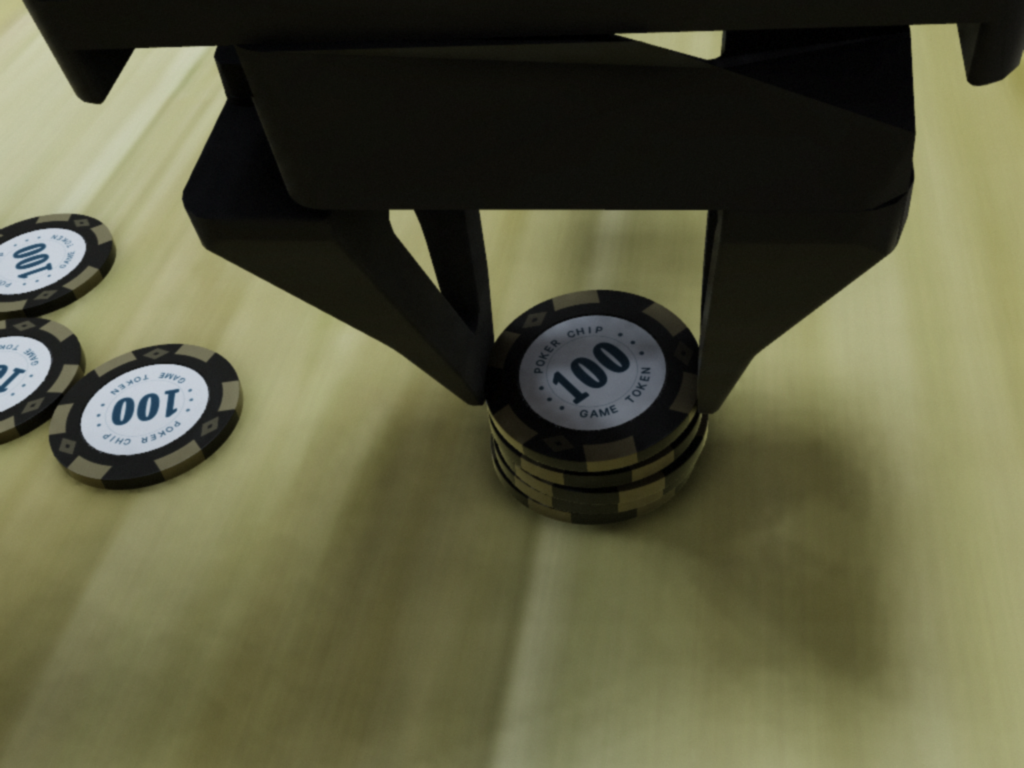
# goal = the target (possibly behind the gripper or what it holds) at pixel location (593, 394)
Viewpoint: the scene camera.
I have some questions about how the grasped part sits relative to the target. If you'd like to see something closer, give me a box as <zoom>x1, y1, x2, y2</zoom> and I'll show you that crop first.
<zoom>450, 200, 790, 540</zoom>
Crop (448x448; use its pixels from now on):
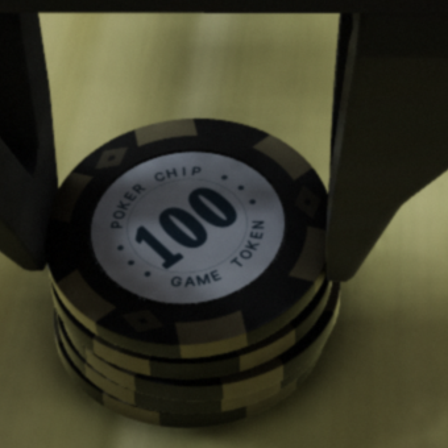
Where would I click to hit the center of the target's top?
[189, 256]
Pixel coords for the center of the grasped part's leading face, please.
[188, 238]
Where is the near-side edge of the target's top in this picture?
[196, 364]
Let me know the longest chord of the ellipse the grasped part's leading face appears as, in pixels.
287
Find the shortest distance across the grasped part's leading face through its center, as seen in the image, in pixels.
224
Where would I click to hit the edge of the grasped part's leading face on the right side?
[333, 226]
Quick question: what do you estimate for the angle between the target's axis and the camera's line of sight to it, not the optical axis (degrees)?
45
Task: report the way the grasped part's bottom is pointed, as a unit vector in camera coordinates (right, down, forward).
[0.13, 0.61, 0.78]
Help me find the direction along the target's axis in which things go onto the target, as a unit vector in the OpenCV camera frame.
[0.10, 0.72, 0.69]
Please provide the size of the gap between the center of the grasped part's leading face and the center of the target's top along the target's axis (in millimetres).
3.7
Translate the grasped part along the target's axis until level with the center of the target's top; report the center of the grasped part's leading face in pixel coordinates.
[189, 257]
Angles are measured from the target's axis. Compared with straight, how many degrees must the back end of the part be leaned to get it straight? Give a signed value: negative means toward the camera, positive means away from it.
+8°
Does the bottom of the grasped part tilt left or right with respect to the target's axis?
Right
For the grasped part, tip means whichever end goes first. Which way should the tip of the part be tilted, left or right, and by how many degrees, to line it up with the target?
Left, 2 degrees
